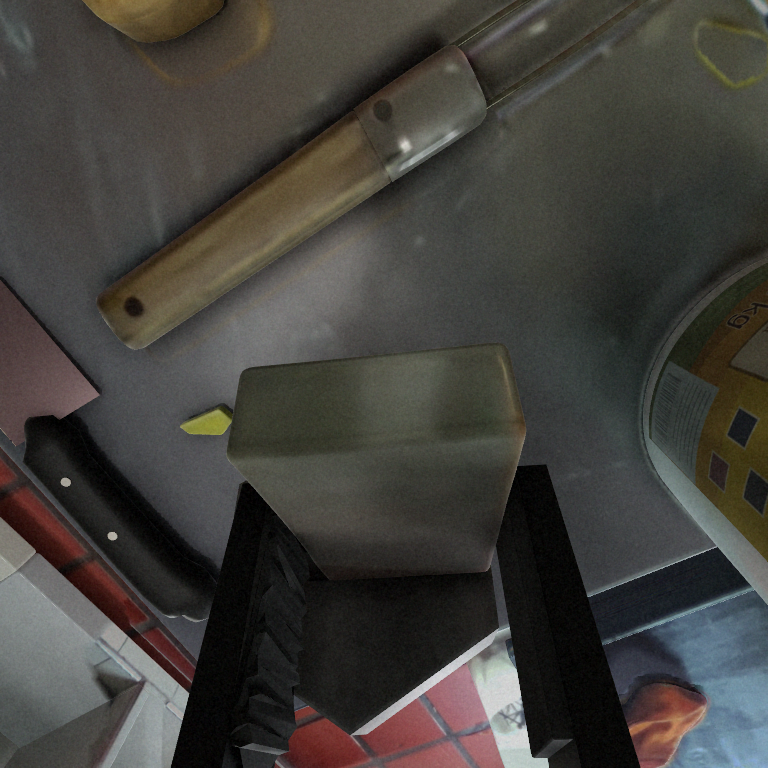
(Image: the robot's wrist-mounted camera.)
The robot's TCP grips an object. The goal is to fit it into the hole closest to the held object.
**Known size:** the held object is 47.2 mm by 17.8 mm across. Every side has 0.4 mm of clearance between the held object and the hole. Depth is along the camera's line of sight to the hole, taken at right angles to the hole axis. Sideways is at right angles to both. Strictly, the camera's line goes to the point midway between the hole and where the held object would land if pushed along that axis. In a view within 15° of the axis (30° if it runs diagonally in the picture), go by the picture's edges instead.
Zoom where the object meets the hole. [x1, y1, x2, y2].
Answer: [210, 230, 680, 700]
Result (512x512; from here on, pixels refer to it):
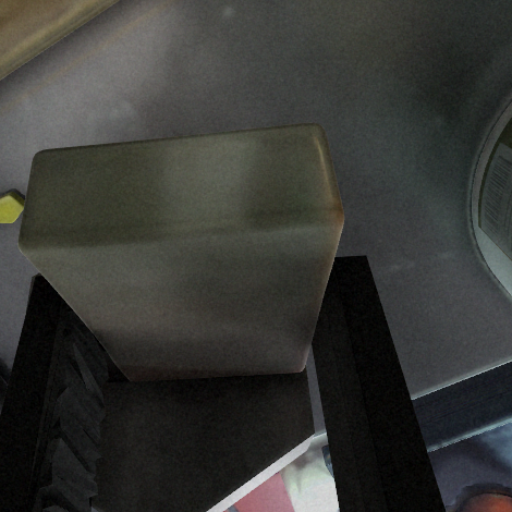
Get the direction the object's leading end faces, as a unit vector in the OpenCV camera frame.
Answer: [0.11, 0.56, 0.82]
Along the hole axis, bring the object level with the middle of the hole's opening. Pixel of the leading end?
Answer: (212, 345)
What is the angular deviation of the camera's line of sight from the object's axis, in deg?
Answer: 16 deg
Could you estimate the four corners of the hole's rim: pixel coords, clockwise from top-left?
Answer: (76, 317), (241, 308), (246, 377), (69, 384)
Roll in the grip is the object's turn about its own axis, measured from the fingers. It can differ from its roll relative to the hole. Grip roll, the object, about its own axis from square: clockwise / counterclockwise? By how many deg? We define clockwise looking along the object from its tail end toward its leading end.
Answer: 0 deg
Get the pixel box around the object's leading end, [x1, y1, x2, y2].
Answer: [128, 308, 303, 383]
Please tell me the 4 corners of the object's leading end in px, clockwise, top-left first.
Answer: (130, 318), (293, 308), (303, 374), (128, 383)
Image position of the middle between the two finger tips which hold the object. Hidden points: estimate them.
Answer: (203, 304)
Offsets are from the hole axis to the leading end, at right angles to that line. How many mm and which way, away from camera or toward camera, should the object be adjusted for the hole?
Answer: 6 mm away from the camera.
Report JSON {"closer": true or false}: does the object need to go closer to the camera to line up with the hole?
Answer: {"closer": false}
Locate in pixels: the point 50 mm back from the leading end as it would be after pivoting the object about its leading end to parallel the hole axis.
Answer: (193, 267)
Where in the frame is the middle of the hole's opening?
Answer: (157, 345)
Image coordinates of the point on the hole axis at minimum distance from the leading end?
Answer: (156, 344)
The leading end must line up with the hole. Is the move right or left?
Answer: Left
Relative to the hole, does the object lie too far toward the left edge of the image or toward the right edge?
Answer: It lies too far toward the right edge.
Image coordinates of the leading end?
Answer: (212, 344)
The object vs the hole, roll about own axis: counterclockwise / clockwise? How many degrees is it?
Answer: Counterclockwise, 1 deg
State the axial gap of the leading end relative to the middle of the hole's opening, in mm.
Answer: 1 mm
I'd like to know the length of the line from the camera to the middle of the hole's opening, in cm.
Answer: 15.5 cm
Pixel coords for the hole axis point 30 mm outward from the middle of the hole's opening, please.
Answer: (136, 306)
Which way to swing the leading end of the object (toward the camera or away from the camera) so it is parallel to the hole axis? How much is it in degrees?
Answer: Toward, 1 deg
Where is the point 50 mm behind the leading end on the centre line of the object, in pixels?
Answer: (194, 270)
